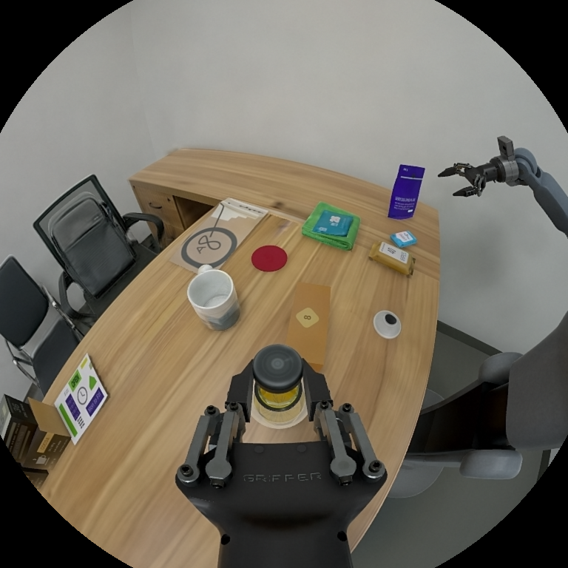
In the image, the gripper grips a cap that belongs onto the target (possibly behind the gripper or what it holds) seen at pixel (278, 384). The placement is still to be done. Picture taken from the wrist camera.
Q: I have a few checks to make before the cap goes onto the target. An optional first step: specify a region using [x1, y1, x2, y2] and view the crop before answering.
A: [220, 330, 320, 430]
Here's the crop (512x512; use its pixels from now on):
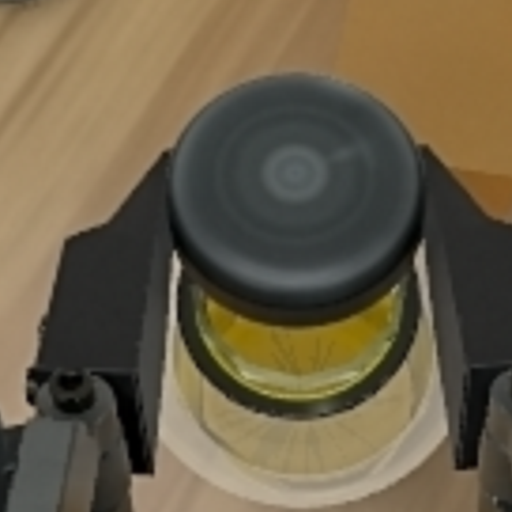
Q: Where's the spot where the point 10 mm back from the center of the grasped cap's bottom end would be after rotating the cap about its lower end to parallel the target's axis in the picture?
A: [295, 195]
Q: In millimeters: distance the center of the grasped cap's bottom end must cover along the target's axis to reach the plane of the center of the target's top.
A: Hard to tell from nearly end-on: probably 0 to 13 mm. A side view would help.
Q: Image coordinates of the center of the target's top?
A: [298, 278]
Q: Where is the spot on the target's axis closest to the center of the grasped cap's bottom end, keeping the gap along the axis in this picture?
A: [298, 273]
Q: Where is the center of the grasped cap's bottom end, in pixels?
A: [296, 211]
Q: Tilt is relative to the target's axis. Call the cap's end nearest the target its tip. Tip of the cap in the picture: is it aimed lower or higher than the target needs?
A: lower
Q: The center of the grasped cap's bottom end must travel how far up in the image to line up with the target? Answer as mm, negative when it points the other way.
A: -10.2
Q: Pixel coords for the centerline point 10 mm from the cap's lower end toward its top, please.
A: [295, 183]
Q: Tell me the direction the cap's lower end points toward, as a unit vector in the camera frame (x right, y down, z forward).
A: [-0.01, 0.75, 0.66]
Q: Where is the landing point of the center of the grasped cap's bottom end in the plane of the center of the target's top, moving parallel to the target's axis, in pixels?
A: [296, 218]
